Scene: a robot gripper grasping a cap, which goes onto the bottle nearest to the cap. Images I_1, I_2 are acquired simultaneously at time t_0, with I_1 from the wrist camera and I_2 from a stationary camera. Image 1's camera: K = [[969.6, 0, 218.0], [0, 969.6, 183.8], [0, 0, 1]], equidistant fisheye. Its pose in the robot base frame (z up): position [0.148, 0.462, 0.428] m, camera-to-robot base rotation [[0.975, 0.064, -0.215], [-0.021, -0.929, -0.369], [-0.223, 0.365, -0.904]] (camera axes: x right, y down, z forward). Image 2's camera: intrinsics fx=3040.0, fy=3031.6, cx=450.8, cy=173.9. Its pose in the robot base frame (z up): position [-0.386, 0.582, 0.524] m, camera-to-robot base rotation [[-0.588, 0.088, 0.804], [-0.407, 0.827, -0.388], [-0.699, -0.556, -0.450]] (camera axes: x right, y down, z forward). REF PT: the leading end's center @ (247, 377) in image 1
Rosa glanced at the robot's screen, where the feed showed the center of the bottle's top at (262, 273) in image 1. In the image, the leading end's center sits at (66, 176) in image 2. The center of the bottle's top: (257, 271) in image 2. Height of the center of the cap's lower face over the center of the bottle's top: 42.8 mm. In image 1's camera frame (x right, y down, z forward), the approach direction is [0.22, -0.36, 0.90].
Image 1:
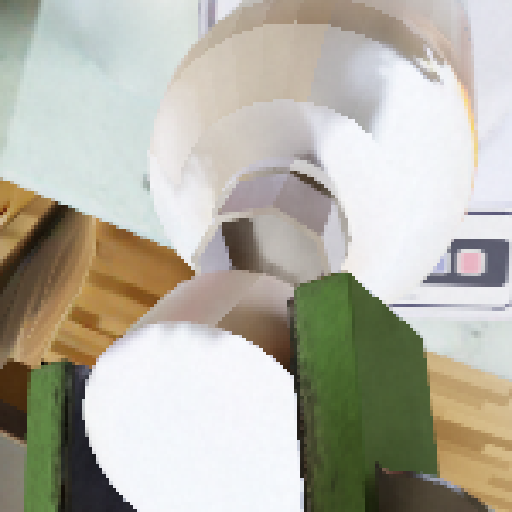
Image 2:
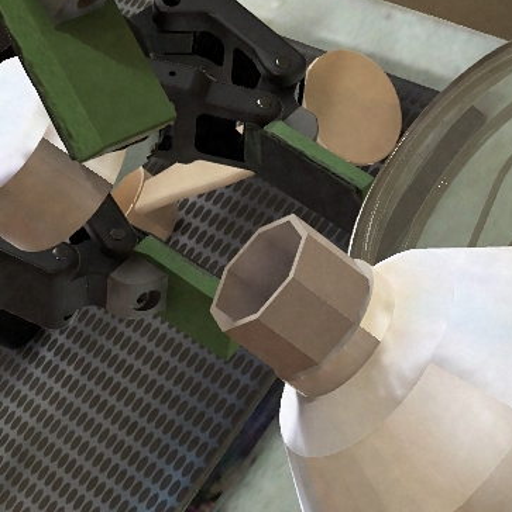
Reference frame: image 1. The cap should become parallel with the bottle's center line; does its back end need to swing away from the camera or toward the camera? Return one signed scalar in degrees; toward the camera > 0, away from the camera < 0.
-2
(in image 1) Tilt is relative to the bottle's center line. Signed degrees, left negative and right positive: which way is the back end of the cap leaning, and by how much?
-9°
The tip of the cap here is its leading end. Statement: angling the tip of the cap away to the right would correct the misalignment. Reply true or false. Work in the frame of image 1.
false
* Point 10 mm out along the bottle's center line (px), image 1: (252, 299)
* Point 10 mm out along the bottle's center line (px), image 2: (220, 244)
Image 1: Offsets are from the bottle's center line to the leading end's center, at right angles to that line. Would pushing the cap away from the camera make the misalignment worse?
No
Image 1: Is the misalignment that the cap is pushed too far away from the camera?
No
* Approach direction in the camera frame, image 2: [0.70, 0.56, 0.45]
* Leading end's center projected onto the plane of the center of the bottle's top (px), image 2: (230, 296)
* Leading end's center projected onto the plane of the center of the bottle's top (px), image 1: (293, 250)
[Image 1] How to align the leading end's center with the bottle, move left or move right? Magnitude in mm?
Left, 4 mm
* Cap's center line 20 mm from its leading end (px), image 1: (194, 446)
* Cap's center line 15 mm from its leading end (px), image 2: (9, 137)
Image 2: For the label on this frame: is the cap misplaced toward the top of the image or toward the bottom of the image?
Bottom
